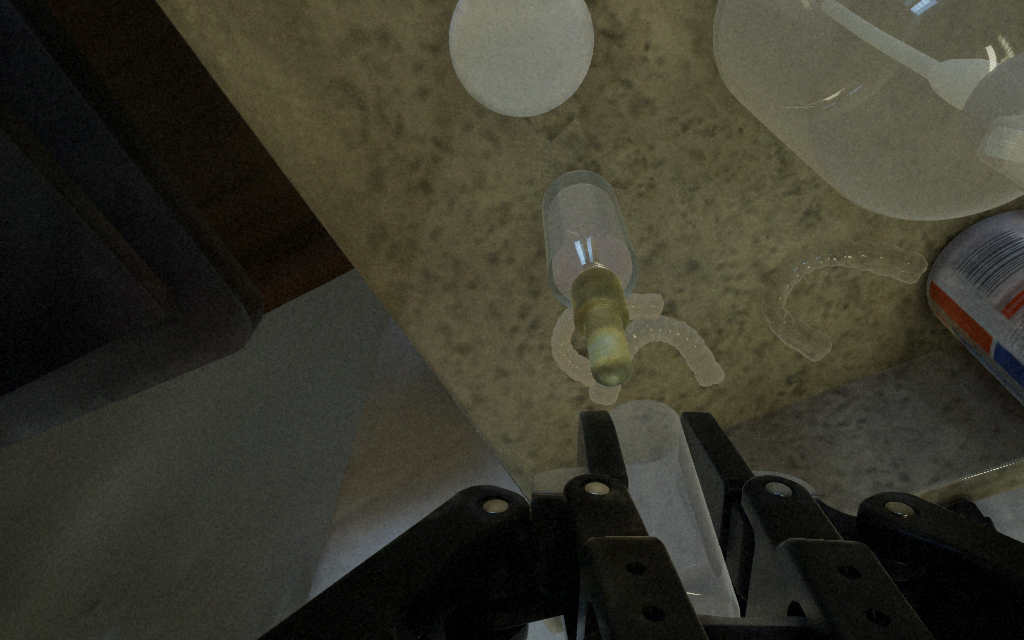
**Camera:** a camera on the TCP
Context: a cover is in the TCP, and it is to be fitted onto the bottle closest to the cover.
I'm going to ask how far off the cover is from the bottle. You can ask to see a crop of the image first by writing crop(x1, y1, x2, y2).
crop(470, 260, 780, 570)
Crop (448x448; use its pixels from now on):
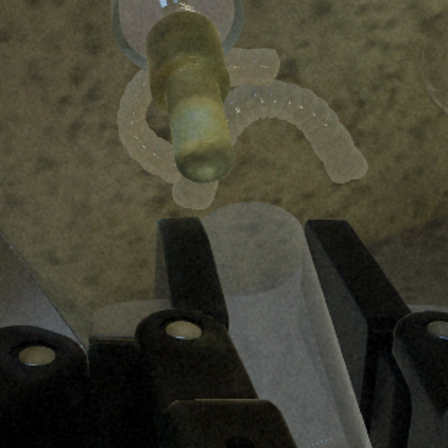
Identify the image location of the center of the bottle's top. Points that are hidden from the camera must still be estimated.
(205, 162)
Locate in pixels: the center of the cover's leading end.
(244, 250)
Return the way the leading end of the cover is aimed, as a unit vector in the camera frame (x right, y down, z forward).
[0.01, -0.50, 0.87]
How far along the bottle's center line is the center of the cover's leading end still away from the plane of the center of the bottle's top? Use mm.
31 mm
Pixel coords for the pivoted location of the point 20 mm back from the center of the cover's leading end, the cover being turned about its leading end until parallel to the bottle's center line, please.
(263, 336)
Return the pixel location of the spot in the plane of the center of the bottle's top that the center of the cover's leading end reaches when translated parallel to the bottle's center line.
(221, 145)
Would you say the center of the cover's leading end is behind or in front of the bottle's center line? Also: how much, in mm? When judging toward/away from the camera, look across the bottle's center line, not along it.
4 mm in front
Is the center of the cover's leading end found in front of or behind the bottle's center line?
in front
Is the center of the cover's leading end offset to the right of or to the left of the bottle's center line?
right
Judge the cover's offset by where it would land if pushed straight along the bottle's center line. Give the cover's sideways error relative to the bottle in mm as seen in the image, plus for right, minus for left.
+4 mm
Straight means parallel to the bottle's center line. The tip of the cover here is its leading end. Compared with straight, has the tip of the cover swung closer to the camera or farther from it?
farther
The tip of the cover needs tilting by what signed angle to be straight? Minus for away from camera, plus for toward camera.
+2°
